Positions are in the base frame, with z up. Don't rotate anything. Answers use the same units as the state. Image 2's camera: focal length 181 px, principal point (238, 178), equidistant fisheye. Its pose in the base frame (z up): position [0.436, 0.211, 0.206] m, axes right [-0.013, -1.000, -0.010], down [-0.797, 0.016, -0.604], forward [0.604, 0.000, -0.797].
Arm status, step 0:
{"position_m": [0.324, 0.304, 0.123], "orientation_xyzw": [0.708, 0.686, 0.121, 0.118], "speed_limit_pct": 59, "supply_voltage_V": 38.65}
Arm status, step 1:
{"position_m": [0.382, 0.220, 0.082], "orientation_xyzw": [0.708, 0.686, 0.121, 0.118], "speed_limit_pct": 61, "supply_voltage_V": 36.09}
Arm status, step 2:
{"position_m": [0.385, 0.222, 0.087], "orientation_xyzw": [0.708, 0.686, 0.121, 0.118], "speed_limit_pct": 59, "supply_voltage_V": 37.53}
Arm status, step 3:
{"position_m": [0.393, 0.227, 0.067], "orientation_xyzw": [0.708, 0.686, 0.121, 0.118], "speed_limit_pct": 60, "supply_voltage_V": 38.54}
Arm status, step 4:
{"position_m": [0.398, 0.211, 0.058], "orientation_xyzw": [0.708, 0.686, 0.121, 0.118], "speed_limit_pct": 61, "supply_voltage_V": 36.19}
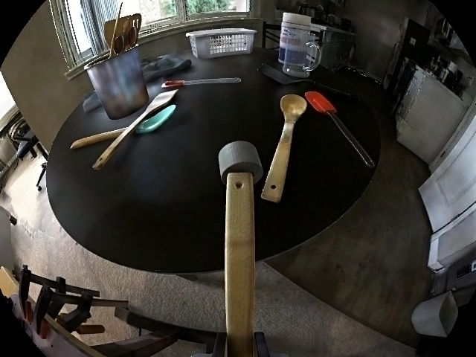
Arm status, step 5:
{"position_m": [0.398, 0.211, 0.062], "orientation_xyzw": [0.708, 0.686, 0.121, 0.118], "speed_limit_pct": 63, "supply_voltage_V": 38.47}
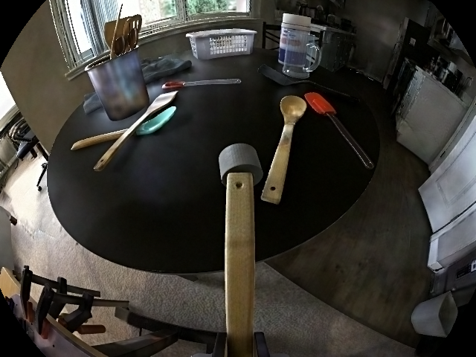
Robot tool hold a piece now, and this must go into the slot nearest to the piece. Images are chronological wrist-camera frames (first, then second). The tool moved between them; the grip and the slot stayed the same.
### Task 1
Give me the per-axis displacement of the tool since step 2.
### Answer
[0.013, -0.011, -0.025]

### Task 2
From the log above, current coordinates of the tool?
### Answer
[0.398, 0.211, 0.062]
